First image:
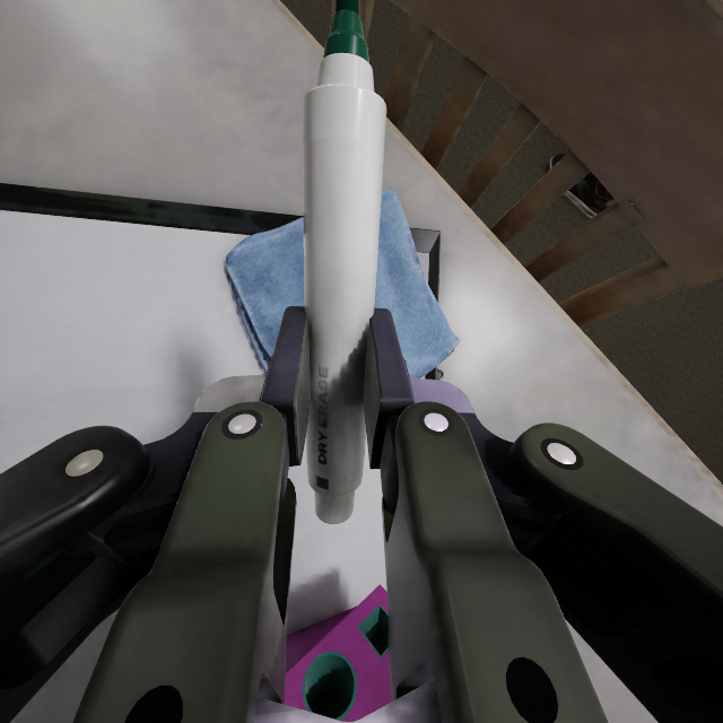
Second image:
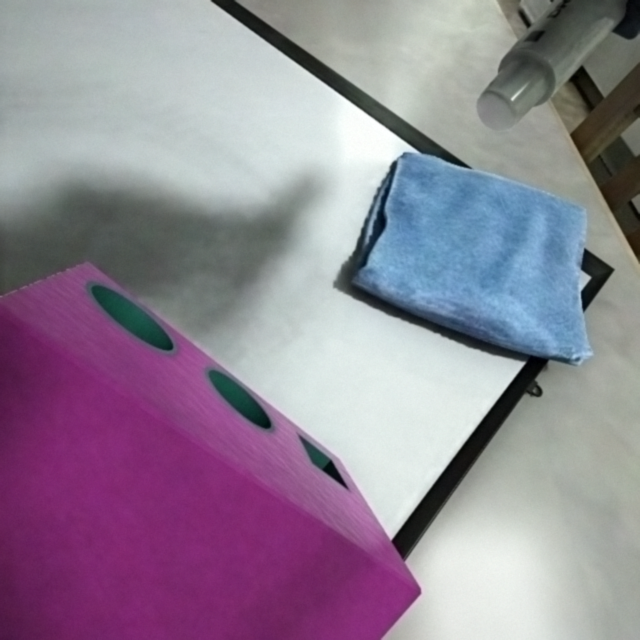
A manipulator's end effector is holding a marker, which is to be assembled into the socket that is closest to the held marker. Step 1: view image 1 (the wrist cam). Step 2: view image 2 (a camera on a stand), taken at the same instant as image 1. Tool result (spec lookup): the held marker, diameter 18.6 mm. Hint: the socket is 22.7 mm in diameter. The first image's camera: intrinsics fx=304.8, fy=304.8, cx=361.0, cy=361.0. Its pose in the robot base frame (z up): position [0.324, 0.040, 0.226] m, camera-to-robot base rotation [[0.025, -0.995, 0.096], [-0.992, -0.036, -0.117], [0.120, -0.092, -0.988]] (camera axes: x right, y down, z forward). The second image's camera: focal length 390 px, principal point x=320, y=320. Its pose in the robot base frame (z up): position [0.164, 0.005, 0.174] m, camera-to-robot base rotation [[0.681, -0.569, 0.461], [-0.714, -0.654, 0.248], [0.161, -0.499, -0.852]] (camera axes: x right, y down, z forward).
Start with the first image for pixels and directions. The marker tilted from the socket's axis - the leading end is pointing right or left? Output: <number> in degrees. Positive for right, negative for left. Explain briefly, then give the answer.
Leading end at x=334, y=509
50 mm back along its center line: x=337, y=375
If it were straight, that would be at x=341, y=376
The difference has a component of 4.2 px left
At about 3.47 px/mm, that's 4.2 / 3.47 = 1.2 mm
Its tail end leans asin(1.2 / 50) = 1° that way, so its leading end points right
Final answer: 1

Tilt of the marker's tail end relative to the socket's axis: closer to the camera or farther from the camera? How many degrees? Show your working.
Leading end at x=334, y=509
50 mm back along its center line: x=337, y=375
If it were straight, that would be at x=341, y=376
The difference has a component of 1.2 px farther from the camera
At about 1.37 px/mm, that's 1.2 / 1.37 = 0.9 mm
Its tail end leans asin(0.9 / 50) = 1° that way, so its leading end points closer to the camera
Final answer: 1° farther

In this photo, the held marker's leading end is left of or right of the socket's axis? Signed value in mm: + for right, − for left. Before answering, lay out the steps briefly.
Leading end at x=334, y=509, socket at x=330, y=684
Gap along the axis ≈ 107.7 mm
Pushed straight in, it lands at x=324, y=686
Its miss has a component of 5.7 px left
Scale that way ≈ 2.14 px/mm
Offset = 5.7 / 2.14 = 2.7 mm
Final answer: -2.7

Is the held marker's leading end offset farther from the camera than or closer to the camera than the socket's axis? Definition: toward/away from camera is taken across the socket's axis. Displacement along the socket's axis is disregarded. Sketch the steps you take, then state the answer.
The first image: leading end at x=334, y=509, socket at x=330, y=684
The second image: leading end at x=494, y=113, socket at x=240, y=398
Let g be the gap along the axis, d the offset away from the first image's camera, and s the offset to the right in the first image
s ≈ -2.7 mm
In the first image it looks 41.3 mm out along the axis: 0.39 g + 0.92 d + 0.02 s = 41.3
In the second image it looks 104.8 mm out along the axis: 0.97 g + 0.22 d - 0.08 s = 104.8
Solving: g = 108.0 mm, d = -0.8 mm
Final answer: Closer
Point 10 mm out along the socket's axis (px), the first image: x=330, y=672
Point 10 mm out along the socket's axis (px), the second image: x=265, y=371
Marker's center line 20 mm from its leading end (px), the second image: x=538, y=65
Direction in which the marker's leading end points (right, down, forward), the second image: [-0.67, 0.74, -0.07]
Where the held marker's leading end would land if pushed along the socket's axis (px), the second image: x=233, y=391
